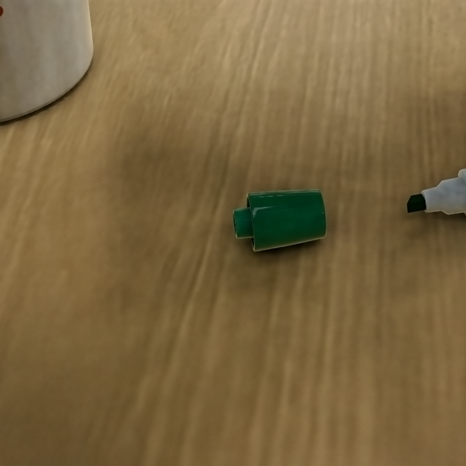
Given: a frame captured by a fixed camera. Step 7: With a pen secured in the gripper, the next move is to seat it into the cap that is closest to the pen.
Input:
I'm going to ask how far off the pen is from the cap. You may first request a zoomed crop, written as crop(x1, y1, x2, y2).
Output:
crop(256, 100, 466, 310)
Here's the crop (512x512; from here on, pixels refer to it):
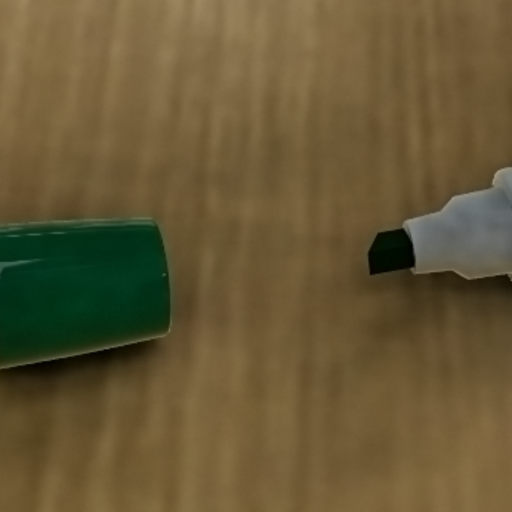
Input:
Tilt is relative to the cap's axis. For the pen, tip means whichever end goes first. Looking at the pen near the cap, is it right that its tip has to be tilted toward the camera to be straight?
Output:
Yes
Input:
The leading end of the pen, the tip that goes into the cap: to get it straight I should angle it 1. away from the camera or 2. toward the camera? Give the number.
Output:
2
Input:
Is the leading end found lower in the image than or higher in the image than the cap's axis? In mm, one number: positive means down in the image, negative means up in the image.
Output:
1.0
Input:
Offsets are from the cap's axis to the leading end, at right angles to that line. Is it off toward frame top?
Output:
No
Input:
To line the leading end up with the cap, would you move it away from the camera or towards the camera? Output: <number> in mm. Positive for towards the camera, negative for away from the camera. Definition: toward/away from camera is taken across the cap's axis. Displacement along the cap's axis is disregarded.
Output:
2.4
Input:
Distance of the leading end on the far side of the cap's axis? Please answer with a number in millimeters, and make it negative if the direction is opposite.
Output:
2.4
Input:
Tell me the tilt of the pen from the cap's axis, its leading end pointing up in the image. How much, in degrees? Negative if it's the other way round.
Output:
-3.2
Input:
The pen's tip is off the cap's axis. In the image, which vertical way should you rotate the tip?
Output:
Up
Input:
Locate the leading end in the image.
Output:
[366, 258]
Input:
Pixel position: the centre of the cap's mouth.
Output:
[160, 276]
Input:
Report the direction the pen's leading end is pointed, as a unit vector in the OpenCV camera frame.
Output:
[-0.98, 0.18, 0.03]
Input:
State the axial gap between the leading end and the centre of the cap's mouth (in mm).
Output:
27.9 mm
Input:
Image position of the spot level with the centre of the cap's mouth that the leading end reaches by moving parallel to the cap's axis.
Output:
[158, 284]
